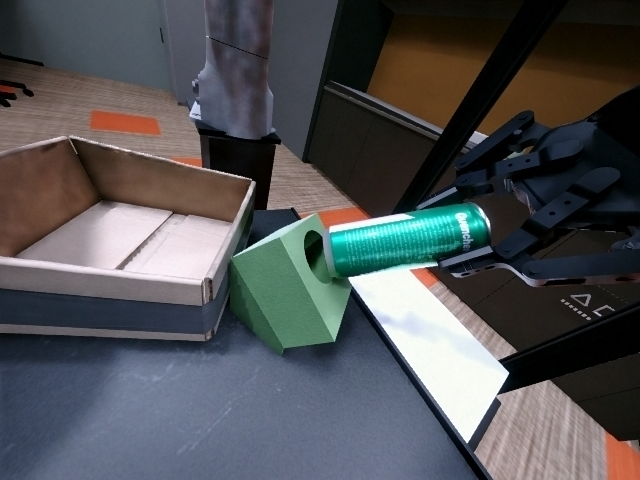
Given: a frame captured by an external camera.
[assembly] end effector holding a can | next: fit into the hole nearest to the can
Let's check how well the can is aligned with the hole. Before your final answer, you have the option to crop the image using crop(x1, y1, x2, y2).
crop(210, 90, 520, 400)
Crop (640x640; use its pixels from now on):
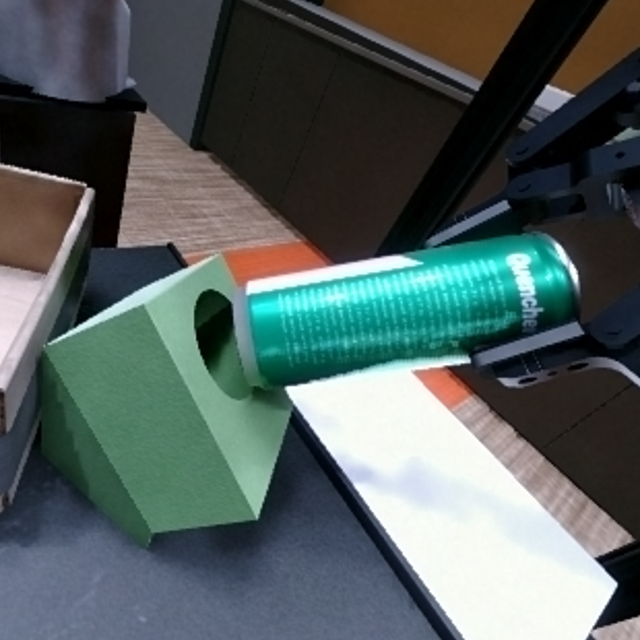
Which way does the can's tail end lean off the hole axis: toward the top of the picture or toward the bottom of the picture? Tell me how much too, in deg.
10° down
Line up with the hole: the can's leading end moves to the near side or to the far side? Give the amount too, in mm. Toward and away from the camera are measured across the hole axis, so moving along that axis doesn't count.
Hard to tell from this view: probably between 3.0 mm to the near side and 7.0 mm to the far side. A closer look or another angle would help.
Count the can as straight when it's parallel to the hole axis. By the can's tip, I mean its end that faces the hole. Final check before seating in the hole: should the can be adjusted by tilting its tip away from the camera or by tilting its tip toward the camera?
It should be adjusted by tilting its tip 17° away from the camera.
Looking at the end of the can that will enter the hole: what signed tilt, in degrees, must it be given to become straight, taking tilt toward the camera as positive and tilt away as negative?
-17°
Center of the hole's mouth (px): (227, 343)
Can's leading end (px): (242, 337)
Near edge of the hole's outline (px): (200, 352)
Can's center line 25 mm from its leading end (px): (293, 329)
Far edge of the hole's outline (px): (249, 335)
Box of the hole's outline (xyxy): [193, 289, 255, 400]
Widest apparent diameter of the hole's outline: 116 px
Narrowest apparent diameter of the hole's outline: 52 px
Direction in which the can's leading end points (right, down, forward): [-0.97, 0.16, 0.16]
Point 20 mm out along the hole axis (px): (263, 330)
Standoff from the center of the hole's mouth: 8.5 mm
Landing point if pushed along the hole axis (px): (227, 342)
